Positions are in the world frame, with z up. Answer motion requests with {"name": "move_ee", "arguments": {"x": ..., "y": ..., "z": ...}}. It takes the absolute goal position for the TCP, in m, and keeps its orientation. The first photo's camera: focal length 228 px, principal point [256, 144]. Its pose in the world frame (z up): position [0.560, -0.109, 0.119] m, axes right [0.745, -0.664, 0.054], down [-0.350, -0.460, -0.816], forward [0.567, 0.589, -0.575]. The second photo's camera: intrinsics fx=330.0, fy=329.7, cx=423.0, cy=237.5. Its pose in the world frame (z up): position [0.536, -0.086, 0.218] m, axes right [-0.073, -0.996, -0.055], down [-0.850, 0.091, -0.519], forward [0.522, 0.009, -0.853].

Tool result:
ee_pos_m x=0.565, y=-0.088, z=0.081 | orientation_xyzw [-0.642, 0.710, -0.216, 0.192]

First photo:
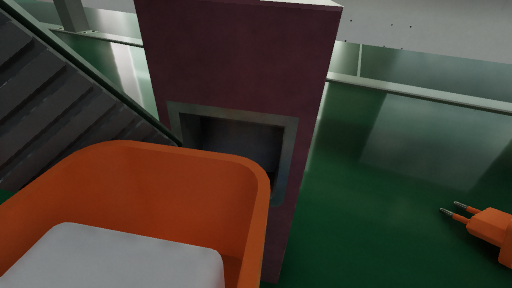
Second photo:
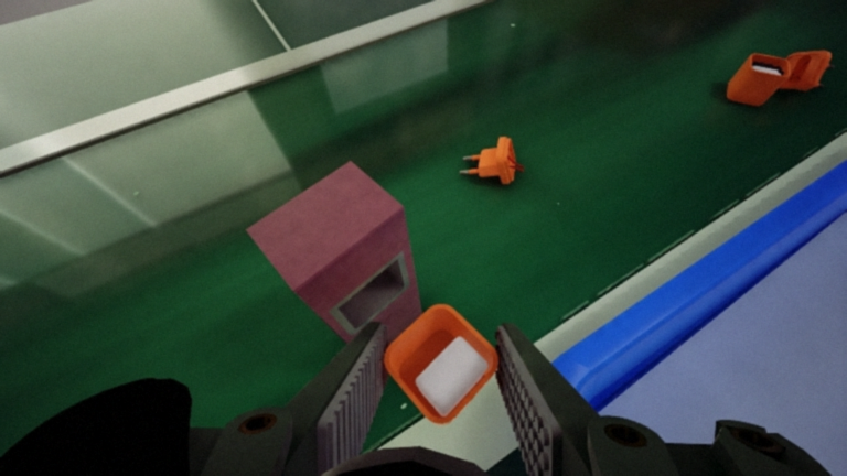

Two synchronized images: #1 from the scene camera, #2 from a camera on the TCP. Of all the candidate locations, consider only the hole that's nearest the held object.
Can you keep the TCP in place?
{"name": "move_ee", "arguments": {"x": 0.565, "y": -0.088, "z": 0.081}}

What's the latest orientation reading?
[-0.642, 0.710, -0.216, 0.192]
